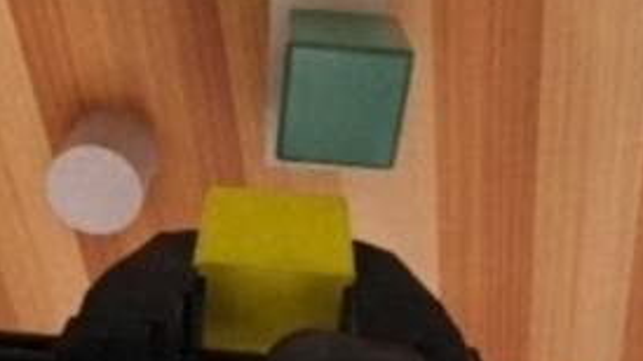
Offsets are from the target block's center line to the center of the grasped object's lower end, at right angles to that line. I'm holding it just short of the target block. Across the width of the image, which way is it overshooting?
To the left.

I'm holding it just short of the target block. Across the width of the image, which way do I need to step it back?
To the right.

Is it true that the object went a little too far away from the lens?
Yes

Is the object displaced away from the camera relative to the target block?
Yes
